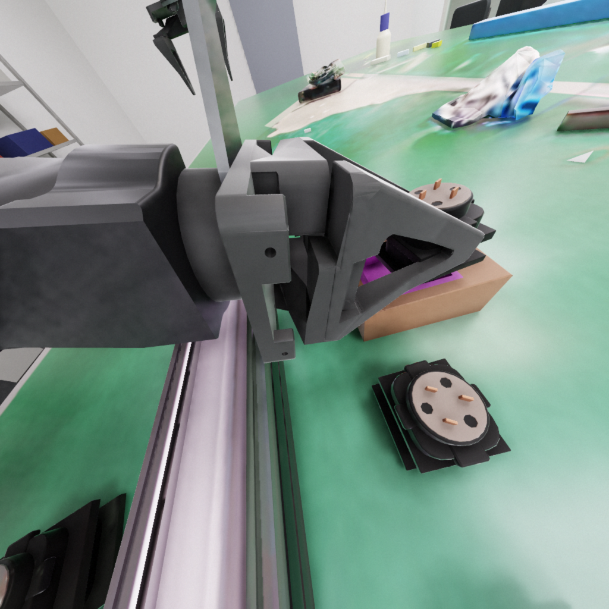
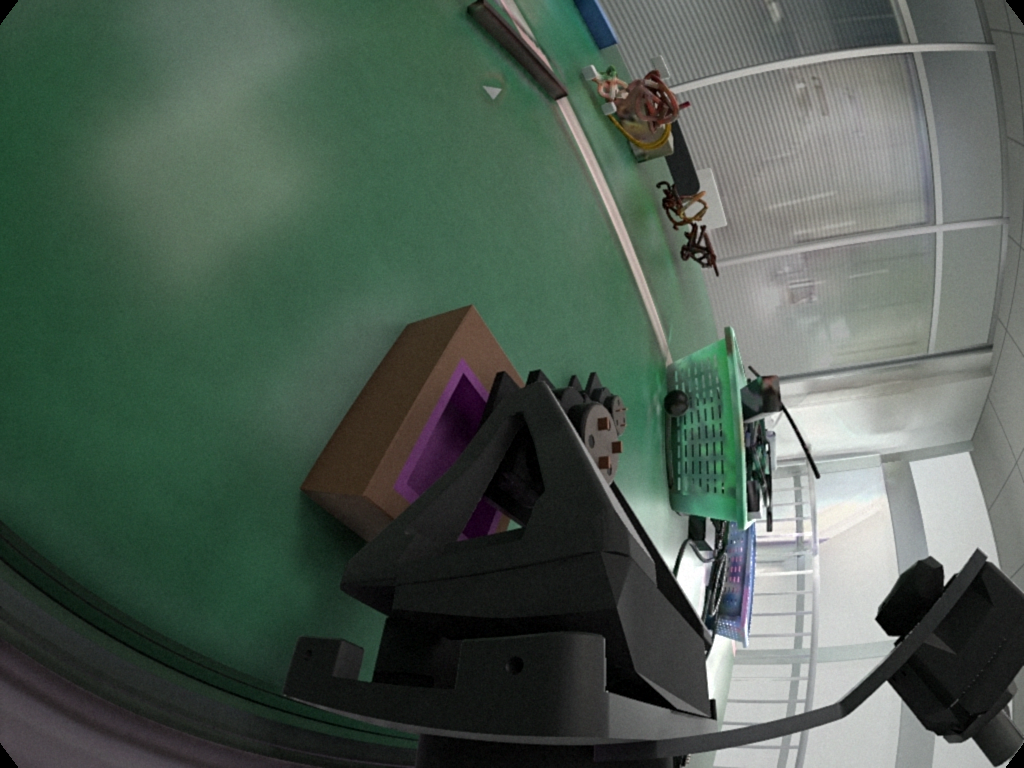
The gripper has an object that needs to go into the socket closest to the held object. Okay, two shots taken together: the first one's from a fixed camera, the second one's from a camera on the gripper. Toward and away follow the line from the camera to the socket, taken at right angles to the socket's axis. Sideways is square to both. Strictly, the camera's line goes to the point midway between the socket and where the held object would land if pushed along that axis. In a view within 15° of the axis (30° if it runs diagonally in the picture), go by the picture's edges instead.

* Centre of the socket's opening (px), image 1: [397, 263]
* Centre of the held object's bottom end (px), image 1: [419, 255]
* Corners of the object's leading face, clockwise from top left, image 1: [370, 251], [429, 228], [483, 261], [407, 289]
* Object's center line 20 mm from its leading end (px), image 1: [428, 225]
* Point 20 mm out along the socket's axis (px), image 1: [402, 239]
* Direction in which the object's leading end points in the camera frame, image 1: [0.24, 0.62, 0.75]
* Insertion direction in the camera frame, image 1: [0.23, 0.58, 0.78]
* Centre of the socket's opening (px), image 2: [472, 462]
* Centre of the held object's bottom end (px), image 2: [512, 453]
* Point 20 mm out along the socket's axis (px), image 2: [520, 461]
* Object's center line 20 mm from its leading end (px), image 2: [560, 449]
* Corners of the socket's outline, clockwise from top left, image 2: [463, 372], [519, 447], [481, 549], [406, 483]
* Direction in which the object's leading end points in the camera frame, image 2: [-0.80, 0.16, 0.57]
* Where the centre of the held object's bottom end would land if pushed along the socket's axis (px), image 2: [491, 454]
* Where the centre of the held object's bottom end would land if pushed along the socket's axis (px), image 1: [416, 267]
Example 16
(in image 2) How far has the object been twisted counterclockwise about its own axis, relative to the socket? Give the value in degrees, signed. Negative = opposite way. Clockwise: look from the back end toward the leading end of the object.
+6
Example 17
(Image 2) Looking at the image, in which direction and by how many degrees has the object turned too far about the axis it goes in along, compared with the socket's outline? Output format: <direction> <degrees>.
counterclockwise 6
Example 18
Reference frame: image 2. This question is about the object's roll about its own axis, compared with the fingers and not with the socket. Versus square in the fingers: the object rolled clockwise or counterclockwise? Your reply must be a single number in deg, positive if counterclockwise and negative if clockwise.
+6
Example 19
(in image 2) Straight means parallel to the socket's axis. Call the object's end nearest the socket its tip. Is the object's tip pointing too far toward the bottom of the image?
Yes
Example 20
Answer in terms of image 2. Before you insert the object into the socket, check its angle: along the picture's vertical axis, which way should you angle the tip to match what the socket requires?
Up
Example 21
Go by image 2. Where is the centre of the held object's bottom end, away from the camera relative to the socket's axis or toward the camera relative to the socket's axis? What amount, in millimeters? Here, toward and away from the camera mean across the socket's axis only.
11 mm away
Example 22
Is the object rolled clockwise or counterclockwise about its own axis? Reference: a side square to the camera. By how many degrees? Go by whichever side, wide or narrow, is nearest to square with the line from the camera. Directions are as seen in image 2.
32 degrees clockwise
